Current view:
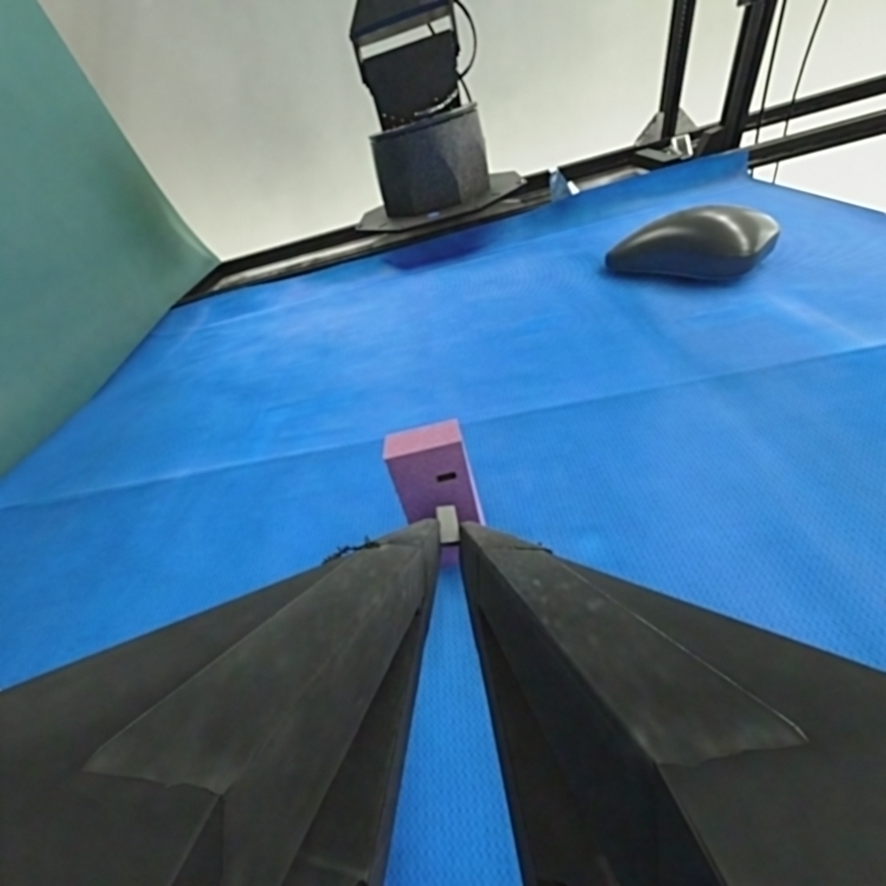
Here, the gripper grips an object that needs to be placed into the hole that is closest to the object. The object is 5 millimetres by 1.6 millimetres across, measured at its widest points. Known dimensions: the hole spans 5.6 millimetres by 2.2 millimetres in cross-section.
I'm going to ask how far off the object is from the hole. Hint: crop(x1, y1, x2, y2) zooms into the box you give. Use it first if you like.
crop(370, 440, 500, 570)
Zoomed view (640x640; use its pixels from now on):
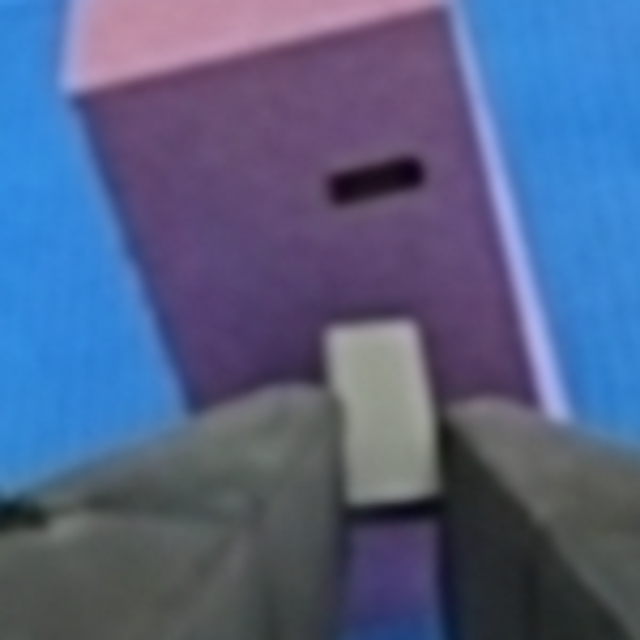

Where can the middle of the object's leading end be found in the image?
[369, 337]

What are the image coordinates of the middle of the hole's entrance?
[374, 181]

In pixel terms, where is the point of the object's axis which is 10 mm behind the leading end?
[389, 466]

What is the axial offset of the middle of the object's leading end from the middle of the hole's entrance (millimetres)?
8.2

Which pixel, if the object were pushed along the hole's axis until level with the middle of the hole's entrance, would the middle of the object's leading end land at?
[357, 247]

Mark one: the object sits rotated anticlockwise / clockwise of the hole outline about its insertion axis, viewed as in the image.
clockwise

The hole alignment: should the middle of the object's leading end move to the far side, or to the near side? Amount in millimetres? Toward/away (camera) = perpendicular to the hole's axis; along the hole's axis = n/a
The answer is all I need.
4.5 mm to the near side

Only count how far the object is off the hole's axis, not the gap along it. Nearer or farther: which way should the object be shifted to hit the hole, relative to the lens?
Nearer

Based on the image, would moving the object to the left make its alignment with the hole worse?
Yes

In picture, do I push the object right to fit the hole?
Yes

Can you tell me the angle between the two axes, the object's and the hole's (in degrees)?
1
